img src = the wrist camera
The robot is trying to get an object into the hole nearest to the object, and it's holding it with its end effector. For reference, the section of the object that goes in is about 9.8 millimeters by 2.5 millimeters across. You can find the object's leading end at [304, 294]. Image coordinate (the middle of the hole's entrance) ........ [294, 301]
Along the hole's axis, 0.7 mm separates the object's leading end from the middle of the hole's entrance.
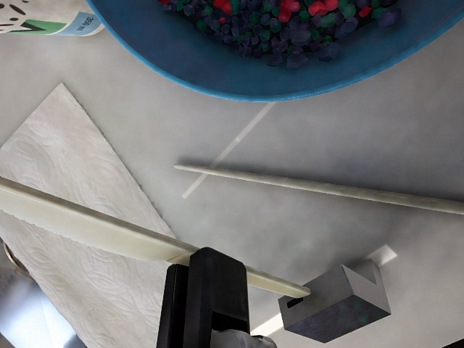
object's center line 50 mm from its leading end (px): [240, 273]
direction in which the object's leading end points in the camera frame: [0.68, 0.42, 0.60]
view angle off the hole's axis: 40°
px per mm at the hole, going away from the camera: 1.6
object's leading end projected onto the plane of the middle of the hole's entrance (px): [305, 294]
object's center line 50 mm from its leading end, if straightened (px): [234, 261]

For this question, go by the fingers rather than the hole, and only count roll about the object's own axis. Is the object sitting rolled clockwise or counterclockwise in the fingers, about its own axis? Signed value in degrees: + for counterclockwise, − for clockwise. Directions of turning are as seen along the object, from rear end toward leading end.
+2

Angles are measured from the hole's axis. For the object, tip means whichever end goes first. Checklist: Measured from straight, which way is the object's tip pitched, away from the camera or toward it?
The tip is pitched 7° away from the camera.

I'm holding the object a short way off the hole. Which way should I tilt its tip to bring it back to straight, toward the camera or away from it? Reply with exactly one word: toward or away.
toward

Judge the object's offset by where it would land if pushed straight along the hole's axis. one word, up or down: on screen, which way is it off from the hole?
up

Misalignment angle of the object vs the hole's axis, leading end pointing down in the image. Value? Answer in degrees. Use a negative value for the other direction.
-4

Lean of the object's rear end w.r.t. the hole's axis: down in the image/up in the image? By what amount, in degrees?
down, 4°

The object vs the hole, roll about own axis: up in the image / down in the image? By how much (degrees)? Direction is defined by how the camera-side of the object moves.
down, 6°

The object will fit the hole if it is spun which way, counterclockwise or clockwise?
counterclockwise

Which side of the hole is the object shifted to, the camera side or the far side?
The camera side, 5.0 mm.

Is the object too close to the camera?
Yes.
